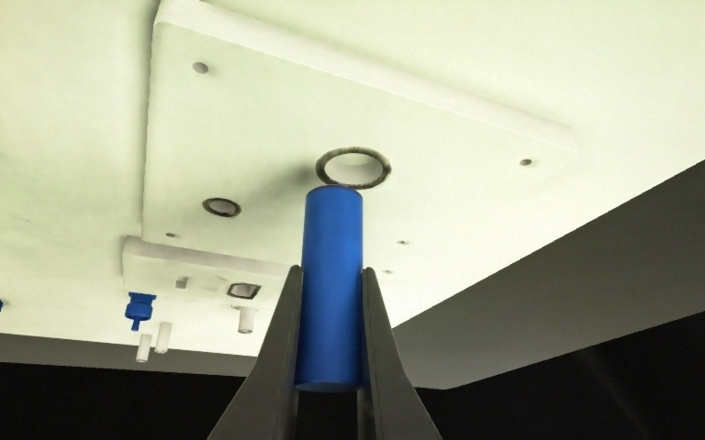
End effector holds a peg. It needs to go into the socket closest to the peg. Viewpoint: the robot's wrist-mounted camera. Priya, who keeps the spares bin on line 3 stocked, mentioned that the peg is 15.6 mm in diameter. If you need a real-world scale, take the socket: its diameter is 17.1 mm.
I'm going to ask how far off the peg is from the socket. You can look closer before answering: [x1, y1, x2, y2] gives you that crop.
[120, 80, 480, 440]
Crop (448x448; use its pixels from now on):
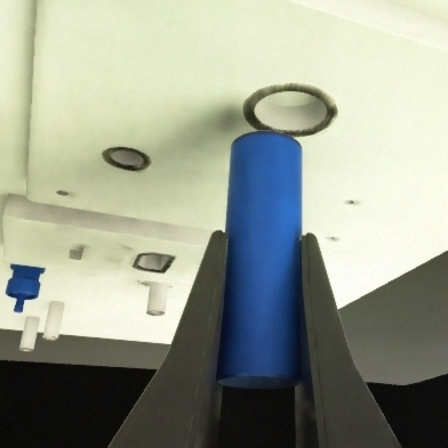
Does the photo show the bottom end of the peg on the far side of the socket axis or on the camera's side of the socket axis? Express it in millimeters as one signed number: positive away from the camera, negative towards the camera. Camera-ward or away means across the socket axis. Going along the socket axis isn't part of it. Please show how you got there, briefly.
Leading end at [266, 148], socket at [290, 113]
Gap along the axis ≈ 12.3 mm
Pushed straight in, it lands at [268, 102]
Its miss has a component of 10.5 px towards the camera
Scale that way ≈ 2.47 px/mm
Offset = 10.5 / 2.47 = 4.3 mm
Final answer: -4.3
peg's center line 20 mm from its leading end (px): [263, 232]
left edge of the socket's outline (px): [253, 112]
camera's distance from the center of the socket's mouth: 13.8 cm
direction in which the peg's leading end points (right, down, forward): [0.01, -0.88, 0.47]
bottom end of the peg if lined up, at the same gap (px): [290, 158]
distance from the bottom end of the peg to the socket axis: 6.8 mm
